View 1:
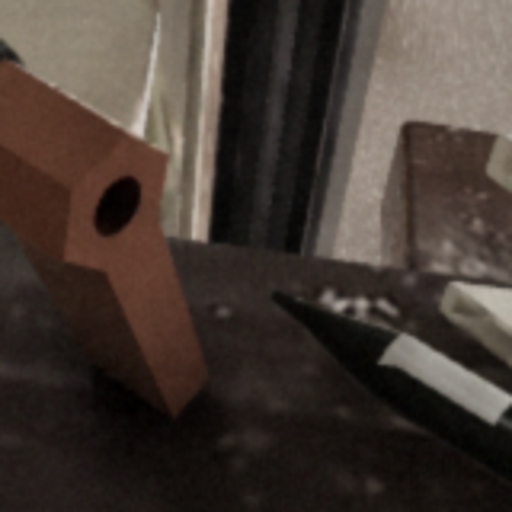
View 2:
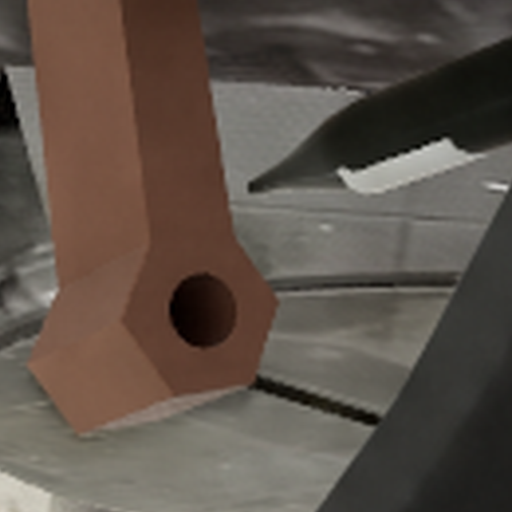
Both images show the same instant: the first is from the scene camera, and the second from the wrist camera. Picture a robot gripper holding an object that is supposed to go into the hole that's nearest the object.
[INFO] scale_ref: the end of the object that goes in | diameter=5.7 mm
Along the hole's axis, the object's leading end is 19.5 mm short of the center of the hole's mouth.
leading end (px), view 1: (274, 295)
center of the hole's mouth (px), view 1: (117, 206)
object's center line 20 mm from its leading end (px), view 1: (404, 375)
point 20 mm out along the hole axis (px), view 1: (245, 287)
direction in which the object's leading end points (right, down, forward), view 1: [-0.78, -0.51, 0.36]
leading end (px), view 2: (254, 187)
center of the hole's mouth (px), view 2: (203, 310)
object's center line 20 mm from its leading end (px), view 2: (379, 140)
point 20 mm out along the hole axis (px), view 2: (310, 263)
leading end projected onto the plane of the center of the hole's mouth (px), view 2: (153, 238)
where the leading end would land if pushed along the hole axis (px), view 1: (157, 221)
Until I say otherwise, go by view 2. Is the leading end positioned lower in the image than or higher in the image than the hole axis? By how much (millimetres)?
higher, 9 mm
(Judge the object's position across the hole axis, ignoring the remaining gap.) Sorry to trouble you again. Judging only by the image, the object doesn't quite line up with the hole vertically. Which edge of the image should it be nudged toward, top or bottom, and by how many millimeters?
Bottom, 9 mm
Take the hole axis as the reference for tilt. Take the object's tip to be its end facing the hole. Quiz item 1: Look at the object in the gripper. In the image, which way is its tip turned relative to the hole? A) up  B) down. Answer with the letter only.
A
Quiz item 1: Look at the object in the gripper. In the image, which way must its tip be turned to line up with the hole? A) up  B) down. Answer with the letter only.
B
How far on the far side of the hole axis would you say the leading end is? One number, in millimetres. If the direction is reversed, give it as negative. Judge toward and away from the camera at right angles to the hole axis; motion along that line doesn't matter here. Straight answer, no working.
-2
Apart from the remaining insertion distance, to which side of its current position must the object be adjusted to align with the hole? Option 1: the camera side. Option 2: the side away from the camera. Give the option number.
2
